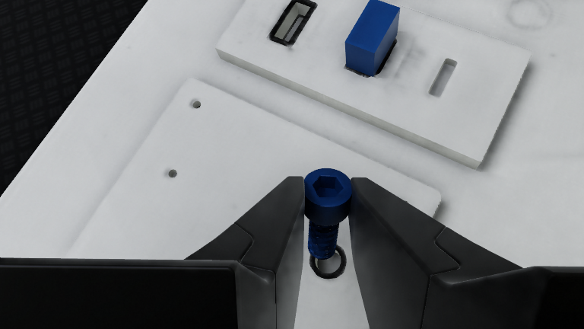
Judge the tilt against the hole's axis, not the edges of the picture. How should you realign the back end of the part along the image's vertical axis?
Tilt it down
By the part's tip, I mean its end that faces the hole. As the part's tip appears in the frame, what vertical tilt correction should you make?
Tip tilted up
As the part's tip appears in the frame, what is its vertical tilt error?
Tip tilted down
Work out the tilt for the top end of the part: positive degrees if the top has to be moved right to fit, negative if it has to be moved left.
-8°
